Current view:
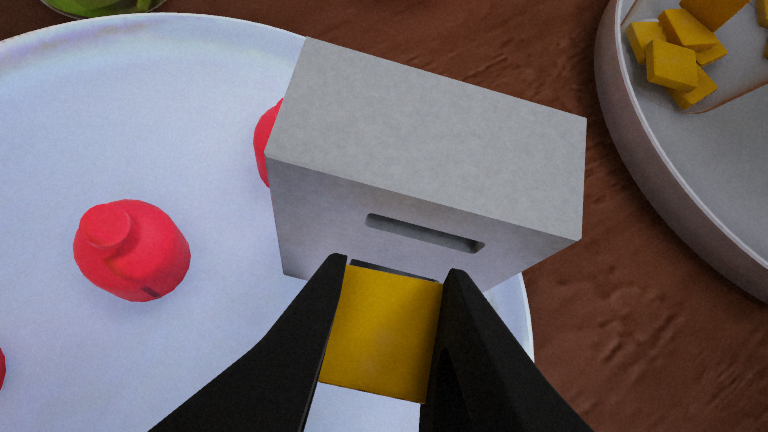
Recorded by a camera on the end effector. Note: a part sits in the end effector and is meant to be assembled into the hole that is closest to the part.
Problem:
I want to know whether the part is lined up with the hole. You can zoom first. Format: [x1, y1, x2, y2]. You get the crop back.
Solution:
[260, 132, 560, 432]
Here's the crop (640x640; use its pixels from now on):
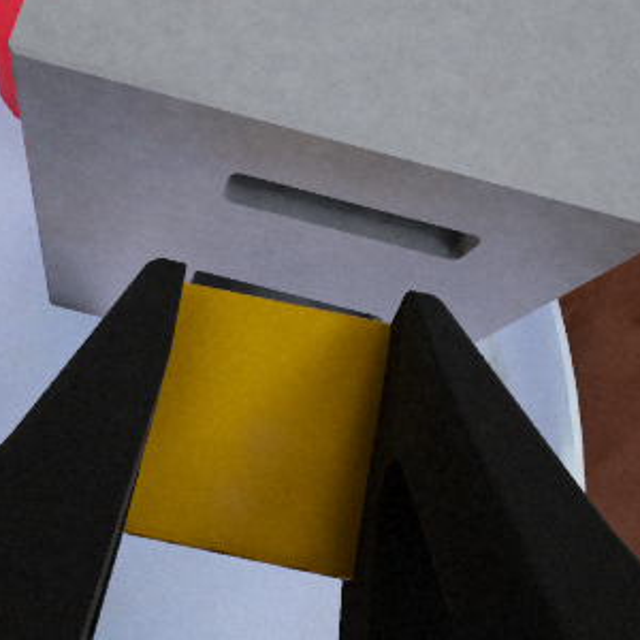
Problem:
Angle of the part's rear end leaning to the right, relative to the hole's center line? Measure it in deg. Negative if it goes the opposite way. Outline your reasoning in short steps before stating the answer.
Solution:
Leading end at [284, 305]
20 mm back along its center line: [242, 523]
If it were straight, that would be at [239, 522]
The difference has a component of 3.3 px to the right
At about 11.32 px/mm, that's 3.3 / 11.32 = 0.3 mm
Its rear end leans asin(0.3 / 20) = 1° that way, so its leading end points to the left
Answer: 1
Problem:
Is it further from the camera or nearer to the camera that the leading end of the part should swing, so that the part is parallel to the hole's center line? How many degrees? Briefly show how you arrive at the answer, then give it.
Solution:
If it were straight, the part would be seen about 74° from end-on
It's seen about 78° from end-on
Its rear end leans 78 - 74 = 4° further from the camera, so its leading end points nearer to the camera
Answer: 4° further
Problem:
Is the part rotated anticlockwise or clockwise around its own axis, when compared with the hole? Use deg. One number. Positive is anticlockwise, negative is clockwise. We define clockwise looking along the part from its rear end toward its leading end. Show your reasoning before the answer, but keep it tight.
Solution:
Across its leading end, its midline runs from [169, 282] to [401, 329]
Matched to the hole, that would run from [169, 279] to [398, 331]
So it's rolled about 7° anticlockwise
Answer: 7
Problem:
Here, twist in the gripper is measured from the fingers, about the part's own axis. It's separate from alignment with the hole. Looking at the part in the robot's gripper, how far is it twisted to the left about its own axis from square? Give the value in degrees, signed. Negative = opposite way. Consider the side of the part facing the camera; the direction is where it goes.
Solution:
7
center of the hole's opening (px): [349, 218]
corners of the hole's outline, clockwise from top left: [231, 170], [486, 238], [456, 261], [220, 199]
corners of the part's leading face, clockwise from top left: [167, 276], [406, 324], [397, 334], [170, 288]
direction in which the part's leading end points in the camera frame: [0.19, -0.93, 0.32]
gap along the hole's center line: 10.2 mm
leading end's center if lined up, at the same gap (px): [330, 315]
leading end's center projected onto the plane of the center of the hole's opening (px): [305, 208]
